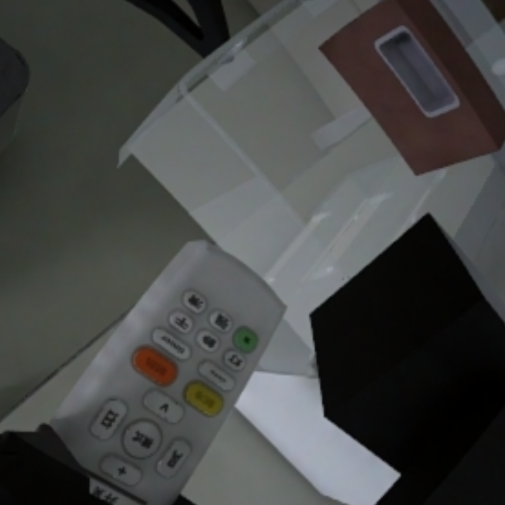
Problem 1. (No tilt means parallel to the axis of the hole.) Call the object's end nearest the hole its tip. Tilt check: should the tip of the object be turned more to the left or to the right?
right

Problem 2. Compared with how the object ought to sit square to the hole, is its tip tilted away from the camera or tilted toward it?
Toward it
